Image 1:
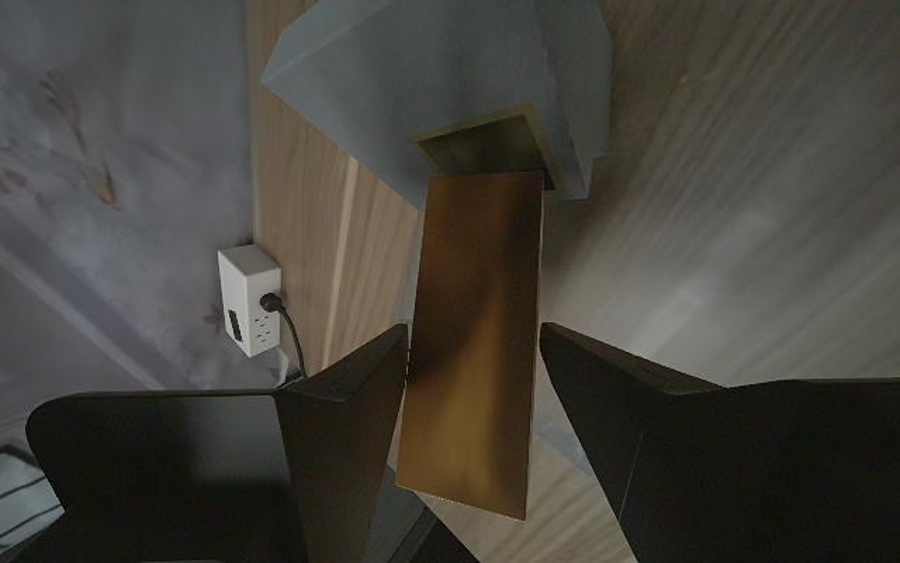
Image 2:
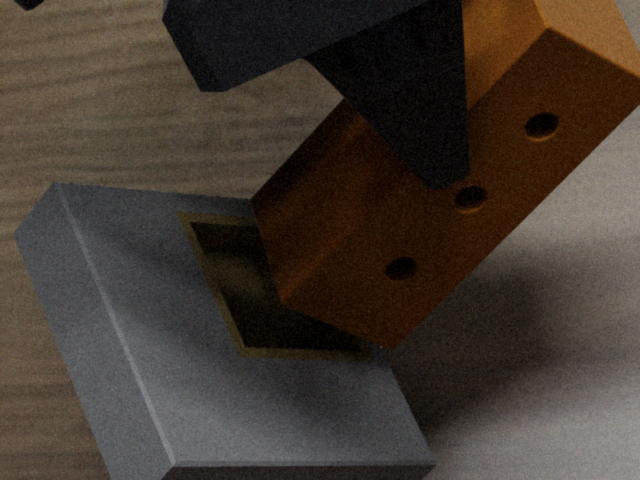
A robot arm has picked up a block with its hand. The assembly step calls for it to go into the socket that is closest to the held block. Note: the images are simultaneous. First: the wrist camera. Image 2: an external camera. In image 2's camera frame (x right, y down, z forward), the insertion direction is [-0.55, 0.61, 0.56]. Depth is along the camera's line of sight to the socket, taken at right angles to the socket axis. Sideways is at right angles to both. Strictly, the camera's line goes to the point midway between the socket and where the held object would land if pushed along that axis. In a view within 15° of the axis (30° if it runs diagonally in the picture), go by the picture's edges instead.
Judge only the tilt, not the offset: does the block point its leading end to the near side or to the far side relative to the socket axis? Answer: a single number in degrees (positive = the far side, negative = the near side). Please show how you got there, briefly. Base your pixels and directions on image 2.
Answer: Leading end at (320,275)
50 mm back along its center line: (440,150)
If it were straight, that would be at (428,156)
The difference has a component of 14.8 px to the far side
At about 2.02 px/mm, that's 14.8 / 2.02 = 7.3 mm
Its rear end leans asin(7.3 / 50) = 8° that way, so its leading end points to the near side
=> -8

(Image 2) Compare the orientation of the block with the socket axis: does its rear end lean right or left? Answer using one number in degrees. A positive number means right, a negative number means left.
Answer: 2

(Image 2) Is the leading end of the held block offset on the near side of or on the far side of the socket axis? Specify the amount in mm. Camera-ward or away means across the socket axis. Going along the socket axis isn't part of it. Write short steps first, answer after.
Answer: Image 2: leading end at (320,275), socket at (275,286)
Image 1: leading end at (491,198), socket at (489,166)
Let g be the gap along the axis, d the offset away from image 2's camera, and s the offset to the right in image 2
s ≈ 6.8 mm
In image 2 it looks 10.2 mm out along the axis: 0.81 g + 0.59 d = 10.2
In image 1 it looks 3.8 mm across the axis (right is positive): 0.93 d - 0.37 s = 3.8
Solving: g = 7.6 mm, d = 6.8 mm
=> Far side, 6.8 mm

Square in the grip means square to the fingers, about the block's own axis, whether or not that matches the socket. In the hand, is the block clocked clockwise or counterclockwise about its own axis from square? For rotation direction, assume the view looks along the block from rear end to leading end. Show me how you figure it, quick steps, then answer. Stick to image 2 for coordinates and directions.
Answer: Across its leading end, its midline runs from (263,251) to (374,299)
Square in the fingers, that would run from (261,235) to (377,314)
So it's rolled about 19° counterclockwise
=> Counterclockwise

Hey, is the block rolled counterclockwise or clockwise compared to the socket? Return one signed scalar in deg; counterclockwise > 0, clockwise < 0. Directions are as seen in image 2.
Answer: -15

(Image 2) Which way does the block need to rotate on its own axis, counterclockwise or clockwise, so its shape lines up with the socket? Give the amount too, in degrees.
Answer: Counterclockwise, 15 deg
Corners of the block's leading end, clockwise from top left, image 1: (428,177), (543,169), (543,215), (457,217)
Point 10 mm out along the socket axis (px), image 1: (483,189)
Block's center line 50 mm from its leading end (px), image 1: (482,322)
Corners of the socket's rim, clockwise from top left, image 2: (189,221), (303,230), (360,351), (245,347)
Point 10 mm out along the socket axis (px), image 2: (296,264)
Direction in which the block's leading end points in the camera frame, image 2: [-0.62, 0.65, 0.44]
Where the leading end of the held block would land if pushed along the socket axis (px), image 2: (304,292)
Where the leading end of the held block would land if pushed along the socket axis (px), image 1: (495,181)
